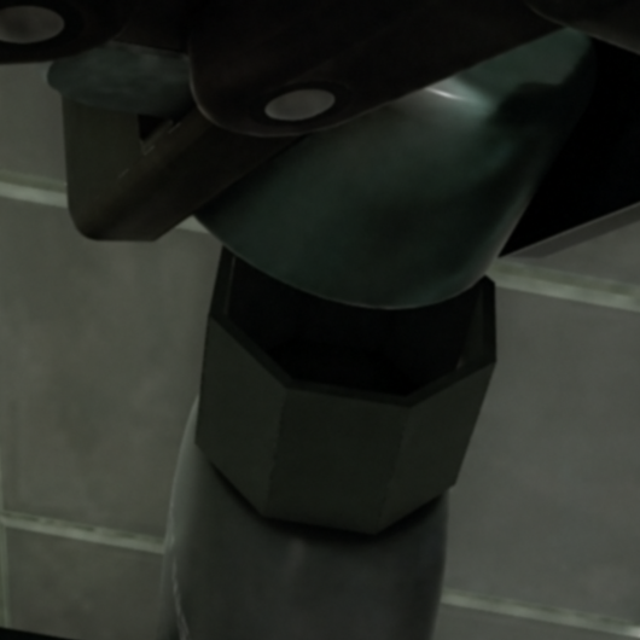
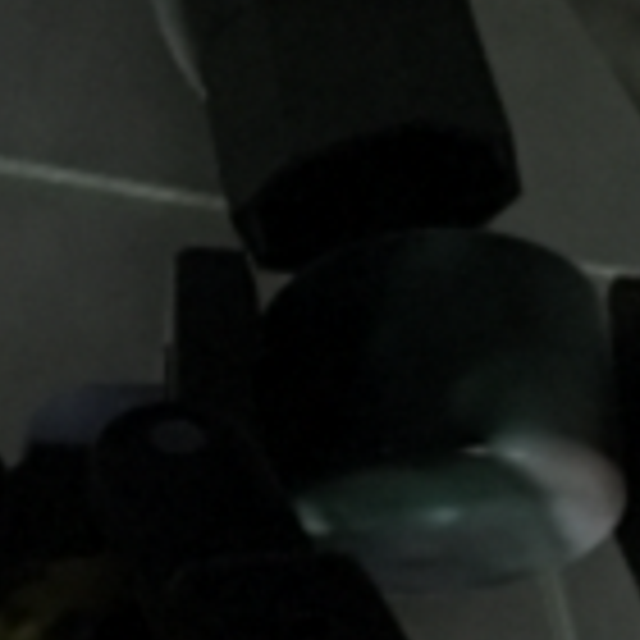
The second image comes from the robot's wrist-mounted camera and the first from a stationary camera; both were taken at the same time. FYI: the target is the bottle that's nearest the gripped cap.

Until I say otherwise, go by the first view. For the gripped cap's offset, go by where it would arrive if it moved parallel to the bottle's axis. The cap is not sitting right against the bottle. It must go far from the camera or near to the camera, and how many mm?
Near to the camera, by 2 mm.
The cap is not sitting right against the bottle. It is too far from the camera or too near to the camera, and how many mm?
Too far from the camera, by 2 mm.
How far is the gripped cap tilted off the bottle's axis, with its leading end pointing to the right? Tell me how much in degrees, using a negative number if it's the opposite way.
-12
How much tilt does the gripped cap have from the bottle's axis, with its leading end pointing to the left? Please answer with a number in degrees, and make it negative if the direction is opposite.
+12
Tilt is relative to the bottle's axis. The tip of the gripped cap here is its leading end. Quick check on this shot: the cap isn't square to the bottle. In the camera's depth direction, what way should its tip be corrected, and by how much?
Away from the camera, 2°
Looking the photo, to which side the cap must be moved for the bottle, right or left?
Right
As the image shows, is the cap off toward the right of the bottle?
No
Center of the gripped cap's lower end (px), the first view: (325, 185)
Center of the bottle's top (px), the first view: (355, 297)
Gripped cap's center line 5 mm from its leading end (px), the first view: (342, 144)
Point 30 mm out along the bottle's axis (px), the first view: (410, 34)
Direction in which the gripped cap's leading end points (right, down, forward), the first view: [-0.35, 0.63, 0.70]
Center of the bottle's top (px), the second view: (383, 207)
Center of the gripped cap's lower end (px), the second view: (430, 321)
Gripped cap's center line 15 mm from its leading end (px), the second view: (438, 453)
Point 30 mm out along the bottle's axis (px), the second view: (452, 480)
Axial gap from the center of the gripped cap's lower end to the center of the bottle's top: 11 mm
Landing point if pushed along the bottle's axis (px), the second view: (405, 226)
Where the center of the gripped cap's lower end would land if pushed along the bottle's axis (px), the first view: (310, 272)
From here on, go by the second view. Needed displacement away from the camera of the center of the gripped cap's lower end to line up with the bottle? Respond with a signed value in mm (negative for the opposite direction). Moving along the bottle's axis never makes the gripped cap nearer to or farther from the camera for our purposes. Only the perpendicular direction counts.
-5
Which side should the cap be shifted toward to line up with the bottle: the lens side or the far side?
the lens side
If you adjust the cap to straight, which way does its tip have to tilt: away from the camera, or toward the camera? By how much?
Toward the camera, 7 degrees
